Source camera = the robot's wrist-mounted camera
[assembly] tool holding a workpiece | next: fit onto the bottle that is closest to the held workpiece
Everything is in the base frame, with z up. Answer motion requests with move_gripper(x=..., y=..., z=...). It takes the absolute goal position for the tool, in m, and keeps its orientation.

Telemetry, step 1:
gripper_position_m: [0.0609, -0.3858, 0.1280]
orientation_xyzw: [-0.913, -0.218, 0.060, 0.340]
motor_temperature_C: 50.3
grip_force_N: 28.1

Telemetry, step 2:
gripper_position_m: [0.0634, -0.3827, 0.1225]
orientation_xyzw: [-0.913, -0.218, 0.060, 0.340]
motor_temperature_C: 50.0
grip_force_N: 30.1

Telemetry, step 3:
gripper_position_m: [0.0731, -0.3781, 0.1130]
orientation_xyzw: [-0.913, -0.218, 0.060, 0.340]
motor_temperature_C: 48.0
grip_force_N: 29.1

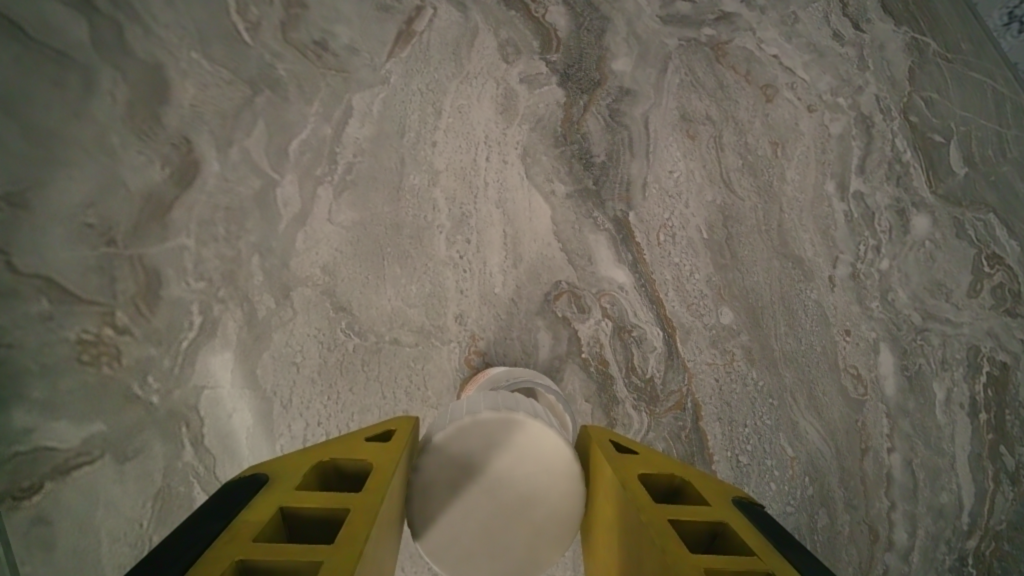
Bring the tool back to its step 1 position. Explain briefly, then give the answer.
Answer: Now at [0.0731, -0.3781, 0.1130]
Move by [-0.0122, -0.0077, 0.0150]
x: 0.0731 - 0.0122 = 0.0609
y: -0.3781 - 0.0077 = -0.3858
z: 0.1130 + 0.0150 = 0.1280
Answer: move_gripper(x=0.0609, y=-0.3858, z=0.1280)

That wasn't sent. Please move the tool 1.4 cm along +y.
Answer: move_gripper(x=0.0731, y=-0.3641, z=0.1130)
